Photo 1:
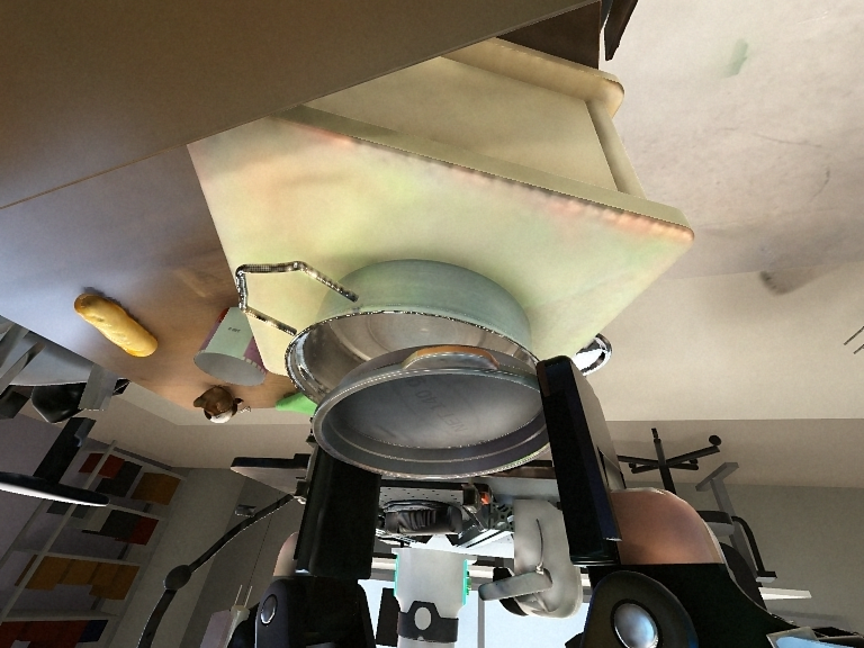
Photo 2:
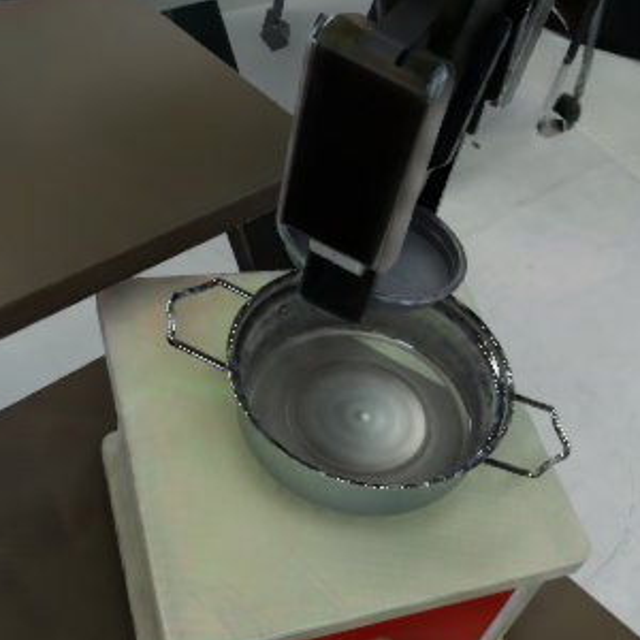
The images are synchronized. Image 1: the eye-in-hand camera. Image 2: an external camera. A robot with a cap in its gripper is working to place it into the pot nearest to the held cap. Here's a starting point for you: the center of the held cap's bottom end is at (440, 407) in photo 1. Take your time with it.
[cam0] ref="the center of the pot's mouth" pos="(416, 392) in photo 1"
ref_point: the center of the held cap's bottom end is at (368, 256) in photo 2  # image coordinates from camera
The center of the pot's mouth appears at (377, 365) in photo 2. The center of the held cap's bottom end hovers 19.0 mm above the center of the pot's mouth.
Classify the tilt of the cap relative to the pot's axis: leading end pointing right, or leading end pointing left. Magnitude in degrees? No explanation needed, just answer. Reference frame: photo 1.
left, 7 degrees
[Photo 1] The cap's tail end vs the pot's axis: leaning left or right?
right
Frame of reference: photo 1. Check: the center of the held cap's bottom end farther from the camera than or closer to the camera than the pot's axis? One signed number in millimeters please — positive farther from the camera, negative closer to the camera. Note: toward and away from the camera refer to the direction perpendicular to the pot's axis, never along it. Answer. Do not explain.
-32.3
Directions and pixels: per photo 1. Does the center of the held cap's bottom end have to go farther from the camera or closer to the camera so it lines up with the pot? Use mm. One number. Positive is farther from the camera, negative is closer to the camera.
32.3
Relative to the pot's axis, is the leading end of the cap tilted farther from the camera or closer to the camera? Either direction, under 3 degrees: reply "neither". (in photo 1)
farther
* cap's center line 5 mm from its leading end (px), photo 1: (441, 423)
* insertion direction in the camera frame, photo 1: [0.10, -0.80, 0.60]
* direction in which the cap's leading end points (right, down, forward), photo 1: [-0.02, -0.75, 0.66]
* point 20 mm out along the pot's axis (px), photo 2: (390, 326)
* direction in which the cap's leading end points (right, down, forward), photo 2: [-0.37, 0.69, 0.63]
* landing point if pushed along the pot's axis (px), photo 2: (358, 294)
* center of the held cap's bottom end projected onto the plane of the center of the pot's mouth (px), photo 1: (445, 350)
